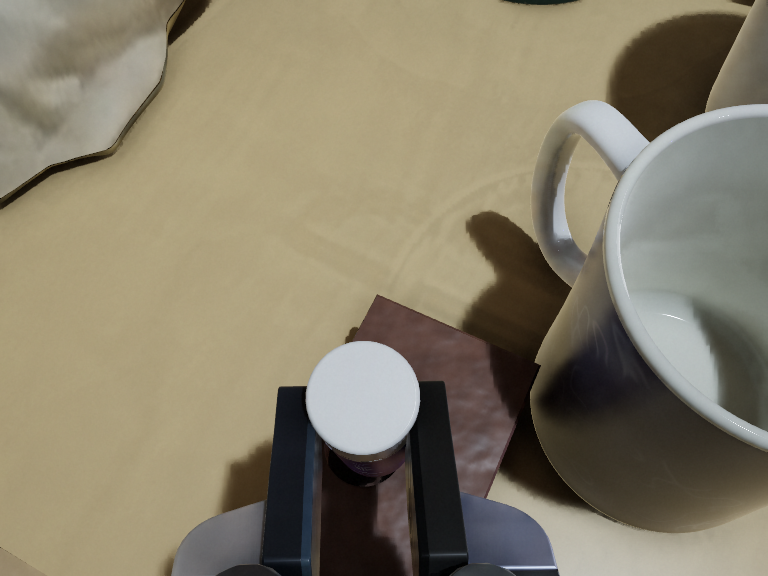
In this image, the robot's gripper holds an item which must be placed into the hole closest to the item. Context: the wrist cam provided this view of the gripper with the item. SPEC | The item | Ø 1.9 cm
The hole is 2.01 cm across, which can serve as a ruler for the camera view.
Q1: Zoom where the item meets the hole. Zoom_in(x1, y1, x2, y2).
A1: zoom_in(270, 266, 580, 576)
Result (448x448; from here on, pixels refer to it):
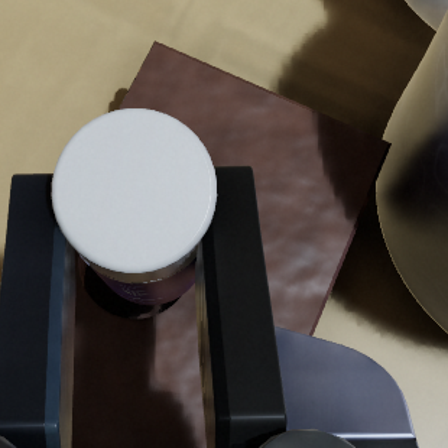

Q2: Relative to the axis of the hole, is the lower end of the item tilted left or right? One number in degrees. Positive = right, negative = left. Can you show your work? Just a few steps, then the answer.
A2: Lower end at [150, 248]
50 mm back along its center line: [139, 208]
If it were straight, that would be at [147, 148]
The difference has a component of 7.0 px left
At about 7.77 px/mm, that's 7.0 / 7.77 = 0.9 mm
Its back end leans asin(0.9 / 50) = 1° that way, so its lower end points right
Answer: 1

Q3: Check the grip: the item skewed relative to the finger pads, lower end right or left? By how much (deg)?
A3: 2° right

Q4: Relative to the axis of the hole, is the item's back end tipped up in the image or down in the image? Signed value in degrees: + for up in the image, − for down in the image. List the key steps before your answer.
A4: Lower end at [150, 248]
50 mm back along its center line: [139, 208]
If it were straight, that would be at [147, 148]
The difference has a component of 58.4 px down in the image
At about 7.45 px/mm, that's 58.4 / 7.45 = 7.8 mm
Its back end leans asin(7.8 / 50) = 9° that way, so its lower end points up in the image
Answer: -9

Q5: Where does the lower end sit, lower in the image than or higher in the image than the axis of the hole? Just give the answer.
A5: Higher

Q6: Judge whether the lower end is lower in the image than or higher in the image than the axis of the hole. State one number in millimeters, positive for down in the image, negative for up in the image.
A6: -0.8

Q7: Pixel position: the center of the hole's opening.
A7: [135, 260]

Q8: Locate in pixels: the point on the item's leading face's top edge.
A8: [150, 192]

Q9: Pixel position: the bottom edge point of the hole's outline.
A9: [135, 318]

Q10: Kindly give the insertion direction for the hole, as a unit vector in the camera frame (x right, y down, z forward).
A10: [0.00, 0.44, 0.90]

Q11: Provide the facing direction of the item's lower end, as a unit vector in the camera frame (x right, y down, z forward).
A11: [0.02, 0.29, 0.96]

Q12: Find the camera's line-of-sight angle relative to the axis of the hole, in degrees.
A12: 14

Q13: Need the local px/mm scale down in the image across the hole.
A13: 5.7

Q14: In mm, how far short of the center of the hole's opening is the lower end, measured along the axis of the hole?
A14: Unclear from nearly end-on: roughly 0 to 18 mm. A side view would settle it.

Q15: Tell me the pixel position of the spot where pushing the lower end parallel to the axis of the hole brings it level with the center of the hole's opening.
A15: [151, 256]
